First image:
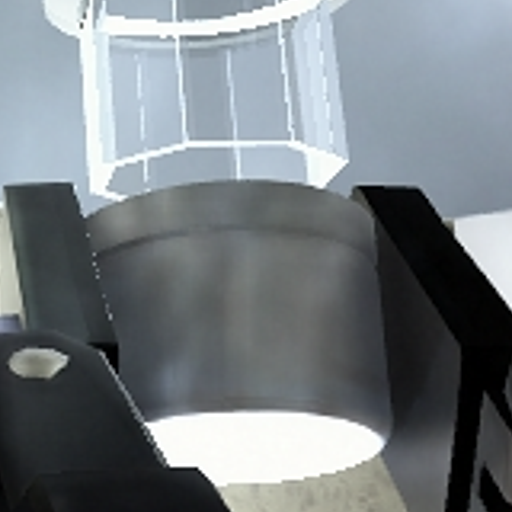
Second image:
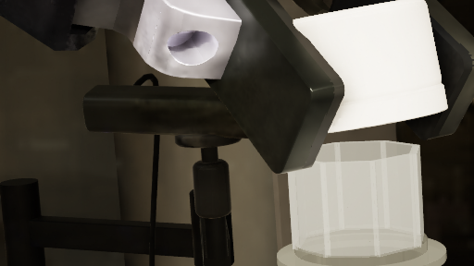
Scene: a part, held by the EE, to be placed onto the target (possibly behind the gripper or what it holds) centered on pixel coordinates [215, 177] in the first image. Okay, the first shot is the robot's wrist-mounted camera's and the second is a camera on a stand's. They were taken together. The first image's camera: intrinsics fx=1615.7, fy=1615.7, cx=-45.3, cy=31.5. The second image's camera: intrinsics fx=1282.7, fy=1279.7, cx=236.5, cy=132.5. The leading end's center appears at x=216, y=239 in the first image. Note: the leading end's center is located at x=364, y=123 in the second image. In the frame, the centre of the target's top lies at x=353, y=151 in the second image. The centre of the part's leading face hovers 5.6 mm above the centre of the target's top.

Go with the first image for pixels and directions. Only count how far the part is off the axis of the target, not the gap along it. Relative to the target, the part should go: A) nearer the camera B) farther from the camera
A
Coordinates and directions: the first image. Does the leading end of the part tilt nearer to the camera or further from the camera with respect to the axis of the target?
Further
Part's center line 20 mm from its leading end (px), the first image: x=233, y=434
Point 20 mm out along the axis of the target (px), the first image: x=232, y=376
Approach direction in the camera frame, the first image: [-0.03, -0.94, 0.35]
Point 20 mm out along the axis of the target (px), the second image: x=348, y=47
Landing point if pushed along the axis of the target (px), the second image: x=366, y=152
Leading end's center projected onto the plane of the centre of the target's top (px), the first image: x=212, y=186
